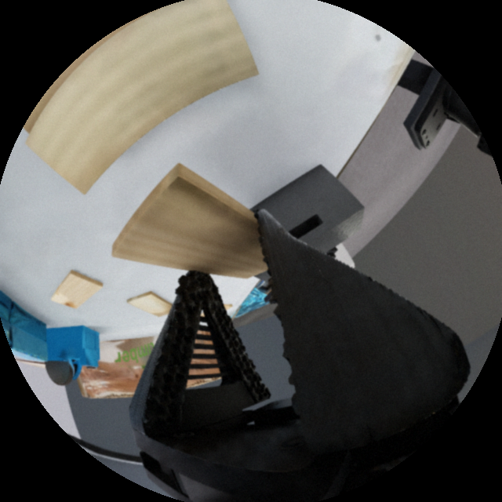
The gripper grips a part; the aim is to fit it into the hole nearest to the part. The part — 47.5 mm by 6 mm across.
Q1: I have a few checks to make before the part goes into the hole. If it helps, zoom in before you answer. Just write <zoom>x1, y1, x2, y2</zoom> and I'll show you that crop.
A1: <zoom>70, 130, 350, 410</zoom>
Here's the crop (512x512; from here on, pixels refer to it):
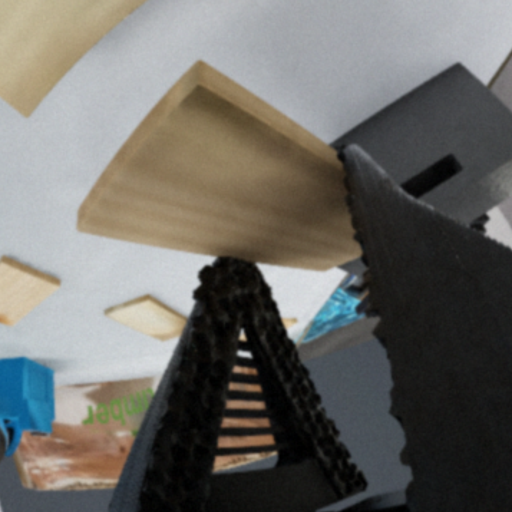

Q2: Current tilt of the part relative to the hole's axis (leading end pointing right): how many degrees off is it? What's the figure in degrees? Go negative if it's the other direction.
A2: 5

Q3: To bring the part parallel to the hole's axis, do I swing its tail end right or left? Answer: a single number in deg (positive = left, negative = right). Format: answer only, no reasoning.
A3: -5

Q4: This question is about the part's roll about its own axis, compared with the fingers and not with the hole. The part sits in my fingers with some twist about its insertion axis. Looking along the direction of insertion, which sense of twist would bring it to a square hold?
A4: Counterclockwise

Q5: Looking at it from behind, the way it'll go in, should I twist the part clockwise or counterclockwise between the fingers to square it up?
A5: counterclockwise

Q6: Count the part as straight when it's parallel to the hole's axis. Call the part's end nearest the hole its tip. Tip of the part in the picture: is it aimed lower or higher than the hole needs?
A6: higher

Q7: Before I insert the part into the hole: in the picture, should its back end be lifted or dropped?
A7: Lifted

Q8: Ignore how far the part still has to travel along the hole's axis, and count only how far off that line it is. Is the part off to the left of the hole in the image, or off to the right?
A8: It's off to the left.

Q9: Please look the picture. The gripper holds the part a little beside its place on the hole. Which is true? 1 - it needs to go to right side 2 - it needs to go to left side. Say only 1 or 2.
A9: 1

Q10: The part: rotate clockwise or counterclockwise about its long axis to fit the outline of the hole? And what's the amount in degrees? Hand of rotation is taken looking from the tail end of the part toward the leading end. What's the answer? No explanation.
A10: counterclockwise, 10 degrees

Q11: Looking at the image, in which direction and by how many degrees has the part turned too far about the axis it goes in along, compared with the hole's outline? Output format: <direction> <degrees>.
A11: clockwise 10

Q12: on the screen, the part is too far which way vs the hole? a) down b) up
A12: a

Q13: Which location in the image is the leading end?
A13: (369, 244)

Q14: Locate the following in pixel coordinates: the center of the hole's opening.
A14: (408, 192)

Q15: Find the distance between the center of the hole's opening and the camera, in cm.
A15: 14.3 cm

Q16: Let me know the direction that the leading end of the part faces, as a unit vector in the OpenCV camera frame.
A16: [0.52, 0.20, 0.83]

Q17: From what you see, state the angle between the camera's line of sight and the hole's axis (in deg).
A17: 28 degrees

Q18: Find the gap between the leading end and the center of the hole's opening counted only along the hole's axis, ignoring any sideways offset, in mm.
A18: 9 mm

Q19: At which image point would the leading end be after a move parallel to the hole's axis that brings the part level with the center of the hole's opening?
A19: (377, 250)
